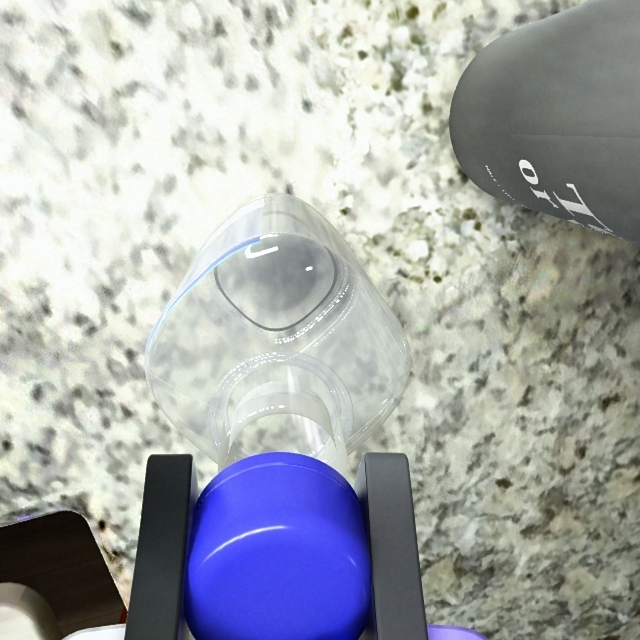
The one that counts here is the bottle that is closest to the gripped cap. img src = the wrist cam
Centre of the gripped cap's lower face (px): (278, 529)
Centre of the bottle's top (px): (282, 464)
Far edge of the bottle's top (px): (284, 522)
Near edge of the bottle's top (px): (281, 404)
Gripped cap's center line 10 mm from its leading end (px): (278, 565)
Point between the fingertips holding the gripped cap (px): (279, 474)
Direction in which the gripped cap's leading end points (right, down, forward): [-0.08, -0.28, 0.96]
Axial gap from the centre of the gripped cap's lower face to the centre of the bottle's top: 15.9 mm
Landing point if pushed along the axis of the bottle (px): (277, 481)
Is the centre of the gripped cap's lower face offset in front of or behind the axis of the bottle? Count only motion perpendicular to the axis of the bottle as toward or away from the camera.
Behind
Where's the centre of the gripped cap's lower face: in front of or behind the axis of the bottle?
Behind
